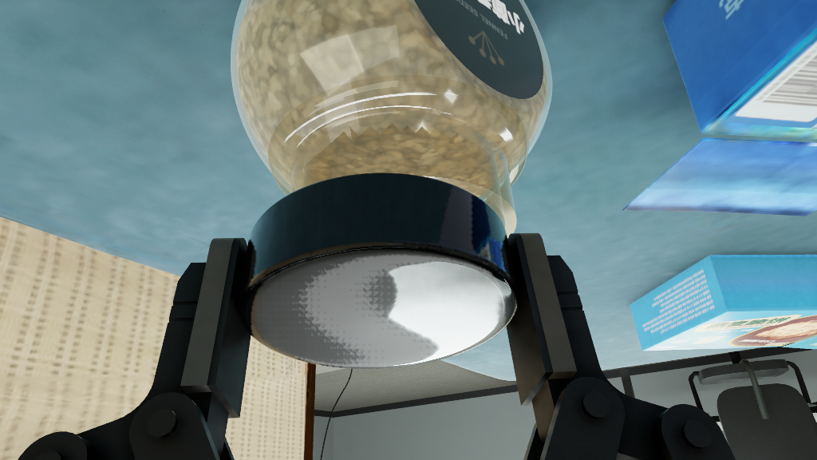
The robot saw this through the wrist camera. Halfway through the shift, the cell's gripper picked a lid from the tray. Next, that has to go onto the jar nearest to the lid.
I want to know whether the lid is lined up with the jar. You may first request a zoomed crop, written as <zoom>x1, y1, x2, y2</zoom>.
<zoom>70, 10, 520, 460</zoom>
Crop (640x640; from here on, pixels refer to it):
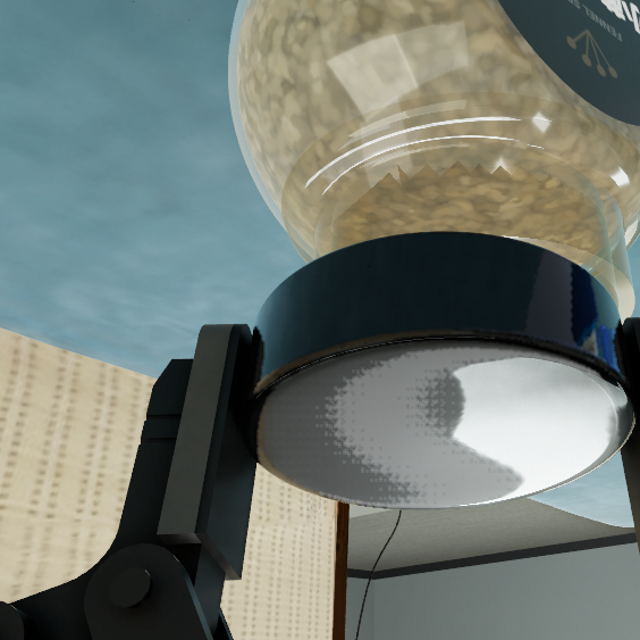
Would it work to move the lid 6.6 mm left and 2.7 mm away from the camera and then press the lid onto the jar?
No. That move goes the wrong way. Tilt the lid's back end 9° away from the camera, pivoting on its leading end. Shift the lid 6.6 mm right and 2.7 mm away from the camera. Then push it straight on.
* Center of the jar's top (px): [474, 321]
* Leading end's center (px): [440, 349]
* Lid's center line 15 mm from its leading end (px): [442, 423]
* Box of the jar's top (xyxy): [313, 236, 634, 378]
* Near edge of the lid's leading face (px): [430, 228]
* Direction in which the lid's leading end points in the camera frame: [-0.06, -0.81, 0.58]
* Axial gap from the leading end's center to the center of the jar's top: 6.7 mm
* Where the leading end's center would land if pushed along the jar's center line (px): [439, 317]
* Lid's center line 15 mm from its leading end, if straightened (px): [443, 428]
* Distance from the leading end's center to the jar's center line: 7.2 mm
